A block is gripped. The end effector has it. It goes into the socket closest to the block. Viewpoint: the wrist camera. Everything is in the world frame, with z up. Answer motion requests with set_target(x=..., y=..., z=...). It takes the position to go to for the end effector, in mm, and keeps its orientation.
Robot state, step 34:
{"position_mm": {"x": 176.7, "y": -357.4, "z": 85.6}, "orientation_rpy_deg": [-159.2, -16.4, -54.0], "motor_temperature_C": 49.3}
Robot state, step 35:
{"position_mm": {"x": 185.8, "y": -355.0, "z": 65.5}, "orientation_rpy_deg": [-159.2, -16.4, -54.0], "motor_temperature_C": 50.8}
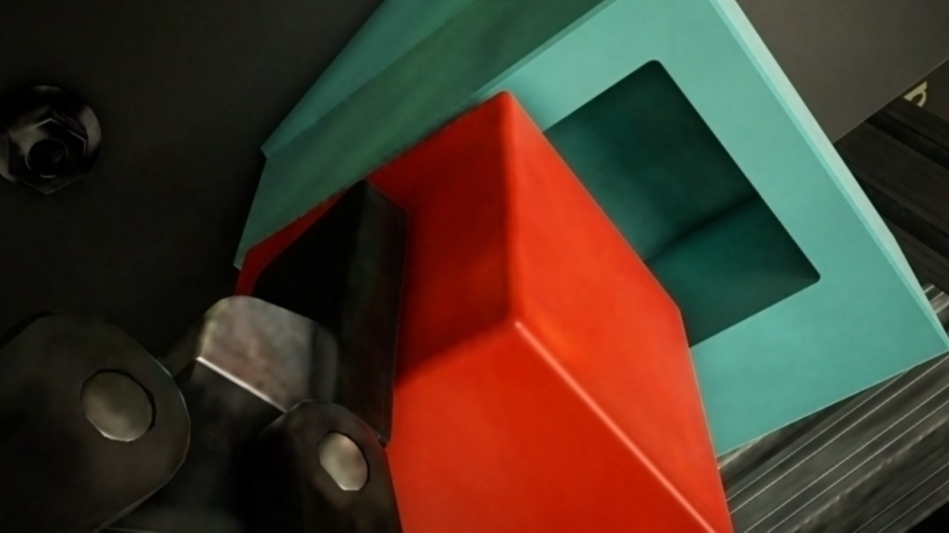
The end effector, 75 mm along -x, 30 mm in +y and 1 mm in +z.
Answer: set_target(x=110.8, y=-325.0, z=66.5)
